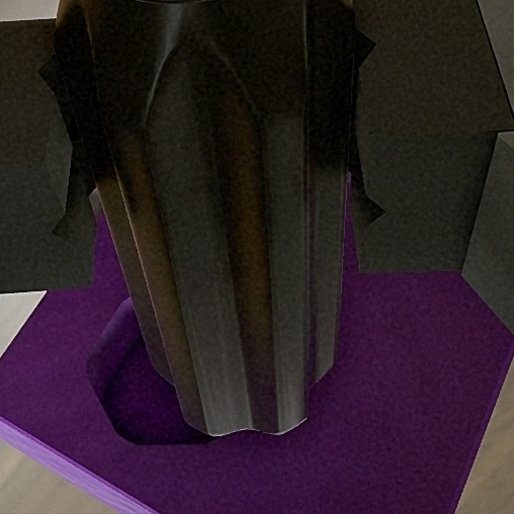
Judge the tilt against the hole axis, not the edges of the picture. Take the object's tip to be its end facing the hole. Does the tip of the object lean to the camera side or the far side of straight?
It leans to the camera side, by 3.5°.
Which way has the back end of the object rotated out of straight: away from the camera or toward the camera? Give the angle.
Away from the camera, 3.5°
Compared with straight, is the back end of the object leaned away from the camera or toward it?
Away from the camera
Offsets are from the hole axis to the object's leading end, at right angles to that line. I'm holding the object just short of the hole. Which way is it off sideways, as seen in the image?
Right.
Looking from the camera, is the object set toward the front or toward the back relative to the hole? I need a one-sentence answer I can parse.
It is set toward the front.
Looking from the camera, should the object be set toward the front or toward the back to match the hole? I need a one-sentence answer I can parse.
It should be set toward the back.
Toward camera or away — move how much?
4.7 mm away from the camera.
